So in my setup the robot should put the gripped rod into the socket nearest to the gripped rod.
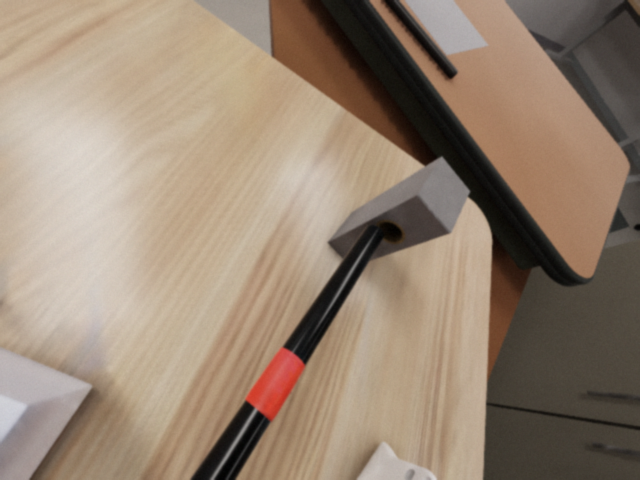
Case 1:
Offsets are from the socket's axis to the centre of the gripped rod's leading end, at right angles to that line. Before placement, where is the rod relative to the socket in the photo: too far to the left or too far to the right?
It's too far to the left.
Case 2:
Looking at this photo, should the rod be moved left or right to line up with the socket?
It should be moved right.
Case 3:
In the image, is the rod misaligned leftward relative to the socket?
Yes
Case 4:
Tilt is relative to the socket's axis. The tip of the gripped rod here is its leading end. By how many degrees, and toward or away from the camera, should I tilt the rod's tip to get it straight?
3 degrees, toward the camera.
